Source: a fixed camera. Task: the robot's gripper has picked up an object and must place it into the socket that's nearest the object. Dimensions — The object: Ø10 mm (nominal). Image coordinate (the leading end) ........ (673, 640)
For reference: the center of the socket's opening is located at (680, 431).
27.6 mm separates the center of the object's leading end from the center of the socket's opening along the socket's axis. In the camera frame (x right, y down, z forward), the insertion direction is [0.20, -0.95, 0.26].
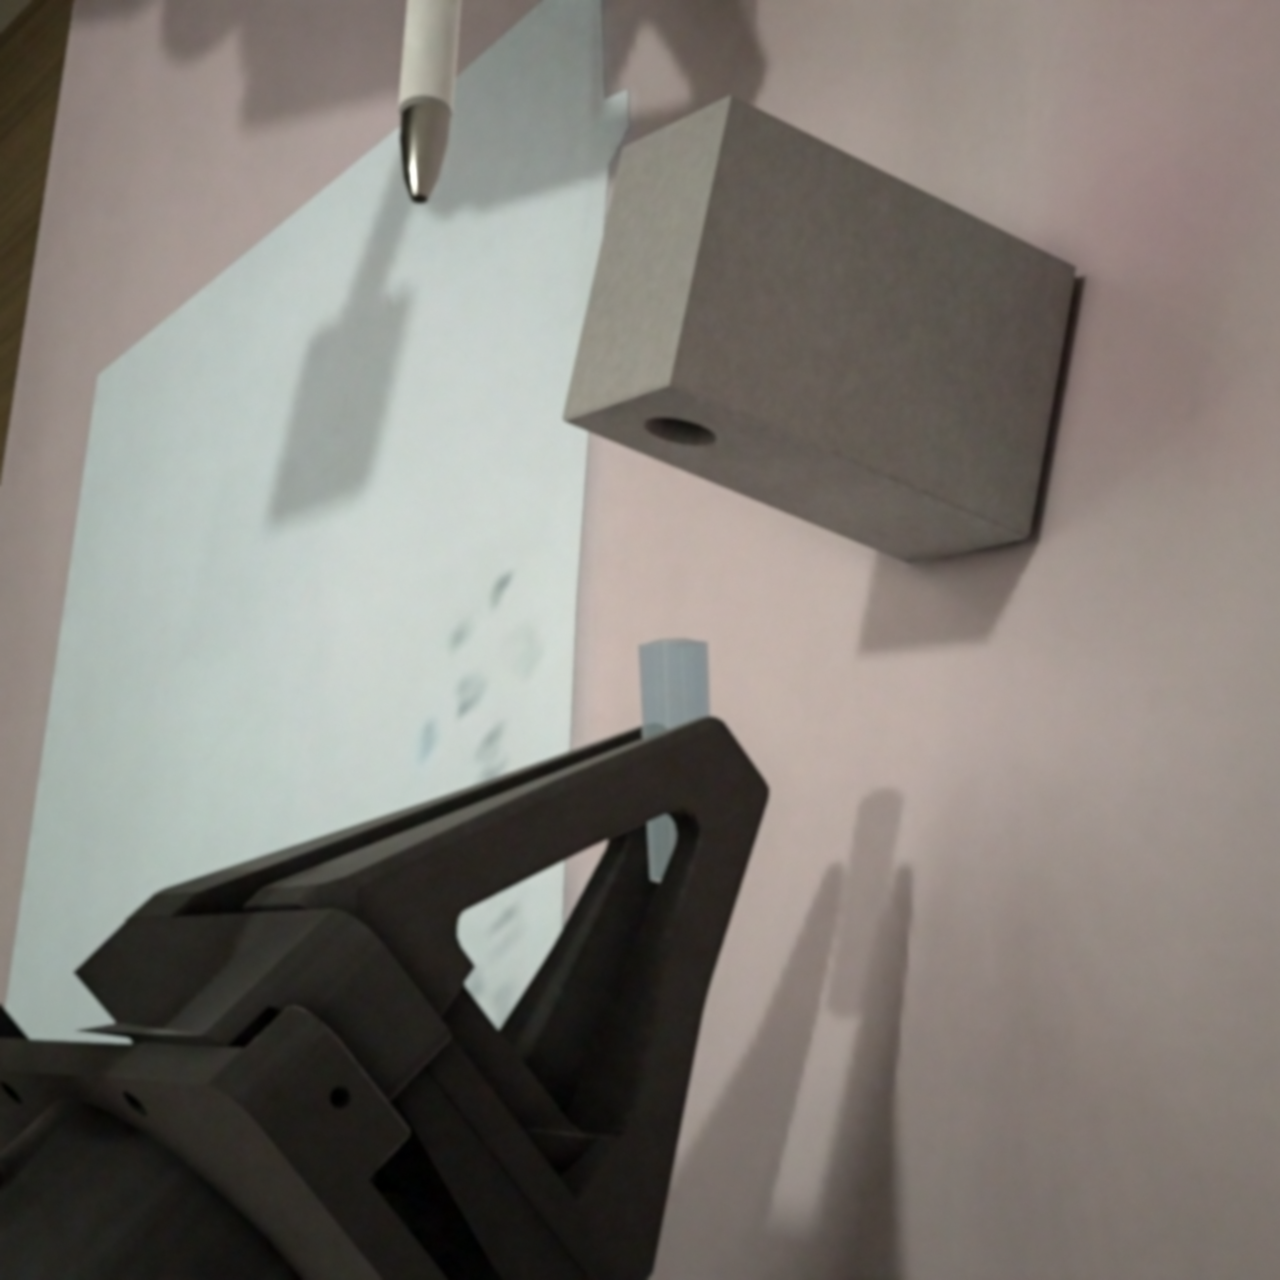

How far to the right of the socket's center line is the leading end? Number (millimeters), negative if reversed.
5.1
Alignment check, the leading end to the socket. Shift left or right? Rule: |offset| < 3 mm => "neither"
left
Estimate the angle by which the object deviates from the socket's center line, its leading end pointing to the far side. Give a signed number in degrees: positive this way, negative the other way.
-9
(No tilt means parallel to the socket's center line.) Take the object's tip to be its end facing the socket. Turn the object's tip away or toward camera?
away
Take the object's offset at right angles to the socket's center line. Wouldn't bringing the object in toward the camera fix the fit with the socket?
Yes
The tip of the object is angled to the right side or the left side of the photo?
It is angled to the left side.
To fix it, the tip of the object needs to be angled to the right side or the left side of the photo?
It needs to be angled to the right side.
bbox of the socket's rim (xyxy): [642, 416, 717, 446]
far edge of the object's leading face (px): (670, 643)
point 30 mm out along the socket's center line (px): (637, 632)
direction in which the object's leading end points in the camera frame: [-0.04, -0.99, 0.09]
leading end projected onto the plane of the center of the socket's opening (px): (710, 458)
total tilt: 17°
